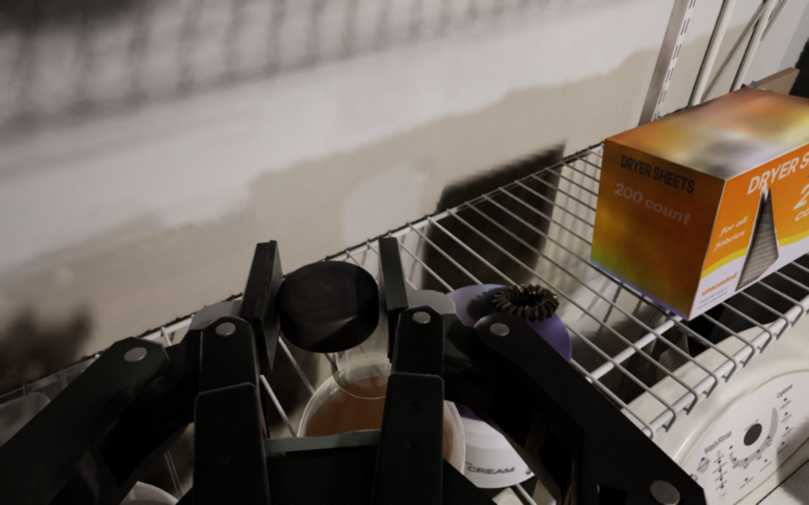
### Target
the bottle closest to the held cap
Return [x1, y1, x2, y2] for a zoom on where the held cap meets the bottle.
[200, 220, 430, 450]
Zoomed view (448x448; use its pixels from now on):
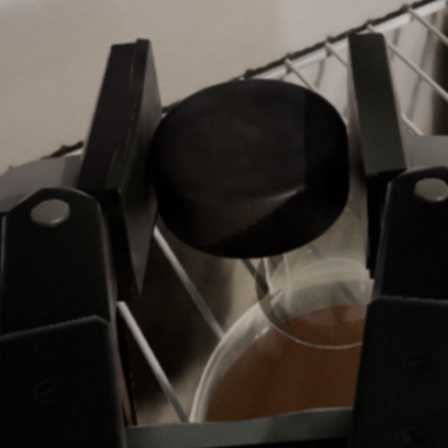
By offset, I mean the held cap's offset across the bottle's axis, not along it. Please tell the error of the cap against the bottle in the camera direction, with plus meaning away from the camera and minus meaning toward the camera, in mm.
-2 mm
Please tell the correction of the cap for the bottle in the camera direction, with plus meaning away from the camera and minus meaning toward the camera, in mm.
+2 mm
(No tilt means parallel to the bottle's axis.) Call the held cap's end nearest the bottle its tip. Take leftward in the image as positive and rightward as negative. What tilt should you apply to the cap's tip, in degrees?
-3°
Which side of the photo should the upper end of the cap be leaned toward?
The left.
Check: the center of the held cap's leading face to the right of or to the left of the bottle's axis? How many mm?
12 mm left
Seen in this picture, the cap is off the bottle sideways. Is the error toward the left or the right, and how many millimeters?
Toward the left, 12 mm
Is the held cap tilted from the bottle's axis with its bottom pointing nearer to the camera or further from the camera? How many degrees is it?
3° nearer
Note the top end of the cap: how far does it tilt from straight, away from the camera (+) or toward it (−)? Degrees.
3°
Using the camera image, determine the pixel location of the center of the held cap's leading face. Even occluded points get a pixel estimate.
(254, 189)
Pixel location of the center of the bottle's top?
(332, 229)
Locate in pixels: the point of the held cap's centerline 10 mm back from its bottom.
(250, 141)
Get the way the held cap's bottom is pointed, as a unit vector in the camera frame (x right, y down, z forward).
[-0.03, 0.81, 0.59]
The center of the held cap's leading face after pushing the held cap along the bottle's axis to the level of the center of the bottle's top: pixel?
(263, 246)
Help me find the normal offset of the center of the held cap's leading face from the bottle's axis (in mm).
12
